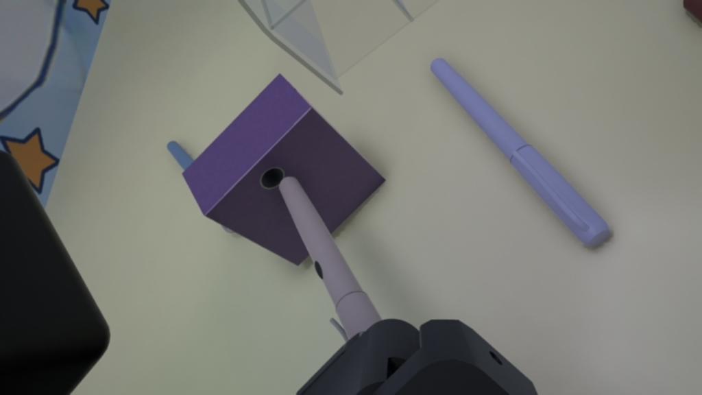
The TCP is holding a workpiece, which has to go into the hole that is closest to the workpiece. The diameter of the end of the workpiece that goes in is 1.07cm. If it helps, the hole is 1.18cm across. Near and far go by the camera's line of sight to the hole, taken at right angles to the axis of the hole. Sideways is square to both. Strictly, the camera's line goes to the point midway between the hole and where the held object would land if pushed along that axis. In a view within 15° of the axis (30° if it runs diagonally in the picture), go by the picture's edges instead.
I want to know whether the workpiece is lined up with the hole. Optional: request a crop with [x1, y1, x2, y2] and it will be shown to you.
[240, 150, 340, 250]
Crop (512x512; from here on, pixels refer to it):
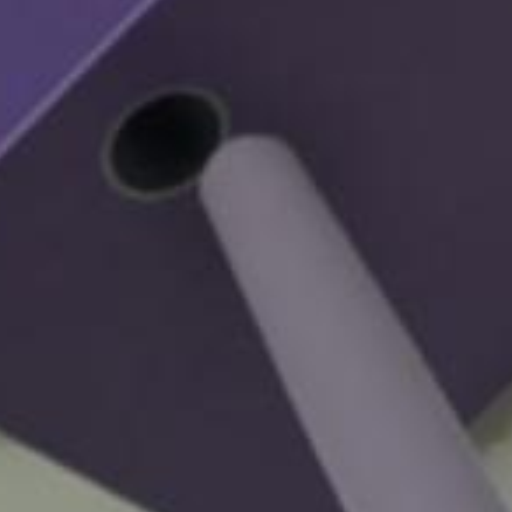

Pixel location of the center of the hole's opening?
[166, 143]

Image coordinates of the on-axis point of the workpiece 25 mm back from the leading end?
[323, 317]

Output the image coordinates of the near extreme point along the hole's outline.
[139, 106]

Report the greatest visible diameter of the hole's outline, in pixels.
122

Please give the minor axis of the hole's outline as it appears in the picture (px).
88

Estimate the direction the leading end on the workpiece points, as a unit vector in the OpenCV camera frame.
[-0.37, -0.55, 0.75]

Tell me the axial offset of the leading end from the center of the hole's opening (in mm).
7.6

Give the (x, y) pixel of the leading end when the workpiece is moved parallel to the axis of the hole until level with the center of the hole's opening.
[211, 124]

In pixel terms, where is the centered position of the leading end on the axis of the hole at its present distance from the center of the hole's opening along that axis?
[198, 188]

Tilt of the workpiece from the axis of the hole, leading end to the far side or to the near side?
far side

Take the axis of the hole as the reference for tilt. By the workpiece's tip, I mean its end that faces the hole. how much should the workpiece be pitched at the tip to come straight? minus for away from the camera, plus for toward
+9°

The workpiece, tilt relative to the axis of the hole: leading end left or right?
right

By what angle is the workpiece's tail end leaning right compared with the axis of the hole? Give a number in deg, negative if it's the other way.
-5
